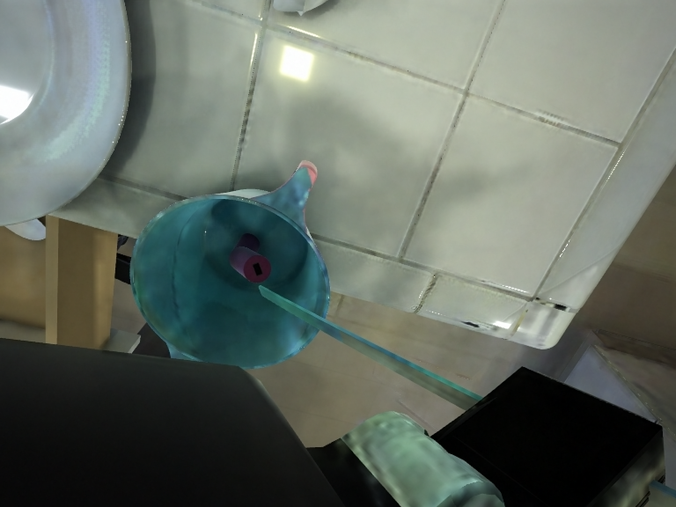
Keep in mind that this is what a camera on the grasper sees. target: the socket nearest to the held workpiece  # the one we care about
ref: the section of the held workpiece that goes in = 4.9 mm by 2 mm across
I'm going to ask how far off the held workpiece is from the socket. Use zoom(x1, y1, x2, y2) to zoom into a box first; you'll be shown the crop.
zoom(180, 230, 280, 330)
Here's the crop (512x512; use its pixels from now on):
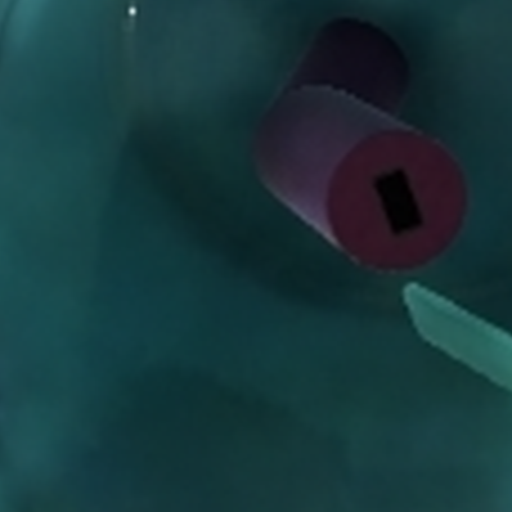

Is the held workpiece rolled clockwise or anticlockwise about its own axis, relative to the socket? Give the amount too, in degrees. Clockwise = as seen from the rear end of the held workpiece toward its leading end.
1° anticlockwise

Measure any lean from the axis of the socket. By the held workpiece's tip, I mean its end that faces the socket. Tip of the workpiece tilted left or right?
Left

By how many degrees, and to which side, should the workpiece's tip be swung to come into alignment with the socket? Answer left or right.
6 degrees, right

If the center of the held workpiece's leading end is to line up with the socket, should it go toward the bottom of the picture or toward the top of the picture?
up

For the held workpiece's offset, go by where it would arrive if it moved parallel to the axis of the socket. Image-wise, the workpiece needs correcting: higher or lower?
Higher

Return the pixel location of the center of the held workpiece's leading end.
[416, 309]

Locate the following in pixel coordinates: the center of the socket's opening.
[398, 201]

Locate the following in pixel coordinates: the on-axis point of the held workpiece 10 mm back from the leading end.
[463, 333]

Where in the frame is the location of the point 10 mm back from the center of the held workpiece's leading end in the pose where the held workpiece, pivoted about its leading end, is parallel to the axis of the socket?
[450, 336]

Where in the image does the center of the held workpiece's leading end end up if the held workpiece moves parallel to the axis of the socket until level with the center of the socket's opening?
[331, 240]

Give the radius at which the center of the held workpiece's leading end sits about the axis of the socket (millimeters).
7.4

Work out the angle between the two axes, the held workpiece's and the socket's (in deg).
6
